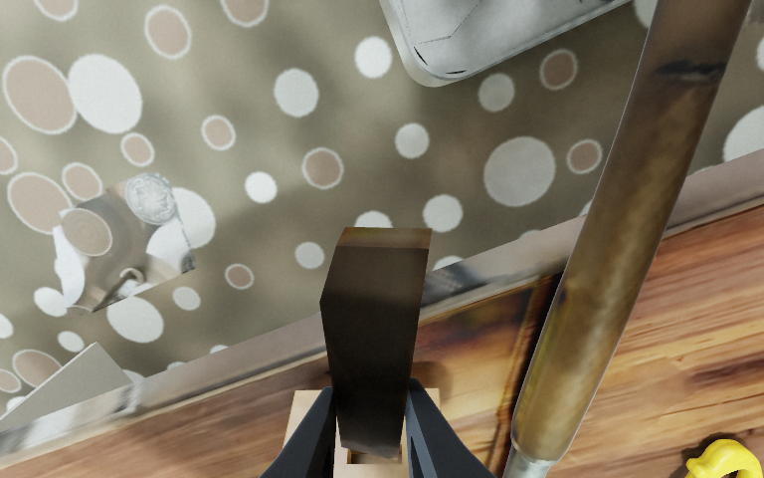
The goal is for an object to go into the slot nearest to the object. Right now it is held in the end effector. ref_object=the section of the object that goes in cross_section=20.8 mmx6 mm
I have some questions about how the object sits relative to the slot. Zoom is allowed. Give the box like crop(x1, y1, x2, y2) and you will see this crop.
crop(230, 268, 440, 478)
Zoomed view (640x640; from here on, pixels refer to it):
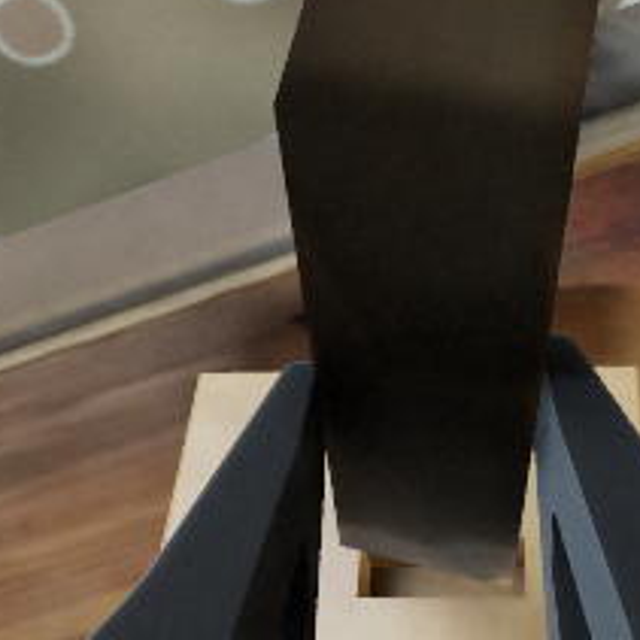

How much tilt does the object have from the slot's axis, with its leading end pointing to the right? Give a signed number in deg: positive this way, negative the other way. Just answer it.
-5

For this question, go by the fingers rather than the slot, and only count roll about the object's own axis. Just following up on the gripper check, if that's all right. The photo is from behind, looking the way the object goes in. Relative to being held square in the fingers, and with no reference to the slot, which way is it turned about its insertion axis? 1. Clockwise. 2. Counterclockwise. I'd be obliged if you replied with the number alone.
1

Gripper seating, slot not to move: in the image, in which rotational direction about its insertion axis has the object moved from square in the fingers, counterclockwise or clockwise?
Clockwise

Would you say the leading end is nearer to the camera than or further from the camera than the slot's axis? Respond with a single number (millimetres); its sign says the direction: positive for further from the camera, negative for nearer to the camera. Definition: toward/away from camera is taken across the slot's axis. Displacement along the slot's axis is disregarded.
-3

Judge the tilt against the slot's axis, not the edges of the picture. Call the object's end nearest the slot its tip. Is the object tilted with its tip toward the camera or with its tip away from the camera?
It's tilted 2° with its tip away from the camera.

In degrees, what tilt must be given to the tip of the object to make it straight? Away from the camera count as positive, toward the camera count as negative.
-2°

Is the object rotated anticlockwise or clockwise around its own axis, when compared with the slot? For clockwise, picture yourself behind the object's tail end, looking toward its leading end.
Clockwise

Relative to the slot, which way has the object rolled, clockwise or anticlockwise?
Clockwise

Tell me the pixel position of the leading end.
(430, 540)

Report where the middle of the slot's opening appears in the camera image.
(441, 566)

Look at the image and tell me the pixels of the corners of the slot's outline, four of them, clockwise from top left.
(361, 537), (524, 536), (525, 596), (356, 597)

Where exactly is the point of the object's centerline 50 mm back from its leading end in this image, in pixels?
(433, 316)

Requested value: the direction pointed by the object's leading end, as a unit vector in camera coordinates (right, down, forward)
[-0.02, 0.78, 0.63]

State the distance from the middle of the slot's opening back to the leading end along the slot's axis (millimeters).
17 mm

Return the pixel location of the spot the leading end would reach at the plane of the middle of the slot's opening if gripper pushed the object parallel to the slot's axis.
(443, 593)

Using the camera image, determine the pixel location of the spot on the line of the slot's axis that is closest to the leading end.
(429, 512)
